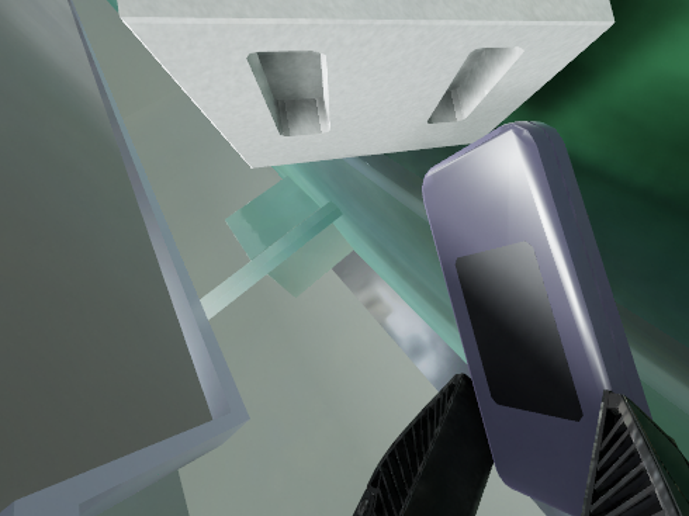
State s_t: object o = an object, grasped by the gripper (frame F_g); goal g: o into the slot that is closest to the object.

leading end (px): (477, 147)
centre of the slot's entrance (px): (467, 92)
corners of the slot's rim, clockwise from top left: (472, 47), (528, 46), (463, 120), (425, 124)
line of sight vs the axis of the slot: 68.1°
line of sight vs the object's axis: 75.6°

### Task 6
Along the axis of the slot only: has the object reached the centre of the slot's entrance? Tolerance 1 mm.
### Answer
no
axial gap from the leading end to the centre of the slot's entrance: 20.0 mm
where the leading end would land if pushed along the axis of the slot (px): (464, 88)
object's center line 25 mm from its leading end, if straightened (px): (493, 222)

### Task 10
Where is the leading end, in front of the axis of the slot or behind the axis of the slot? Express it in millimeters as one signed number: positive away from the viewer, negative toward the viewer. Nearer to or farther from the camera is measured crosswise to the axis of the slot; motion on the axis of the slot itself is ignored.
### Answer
-3.8

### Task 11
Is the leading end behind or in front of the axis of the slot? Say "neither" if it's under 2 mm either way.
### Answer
in front

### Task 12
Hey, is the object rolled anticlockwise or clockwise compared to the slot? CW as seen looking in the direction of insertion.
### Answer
clockwise

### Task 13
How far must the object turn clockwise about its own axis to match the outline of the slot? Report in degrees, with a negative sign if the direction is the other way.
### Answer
-21.4

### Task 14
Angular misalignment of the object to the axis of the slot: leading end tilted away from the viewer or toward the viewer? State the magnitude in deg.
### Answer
0.7° away
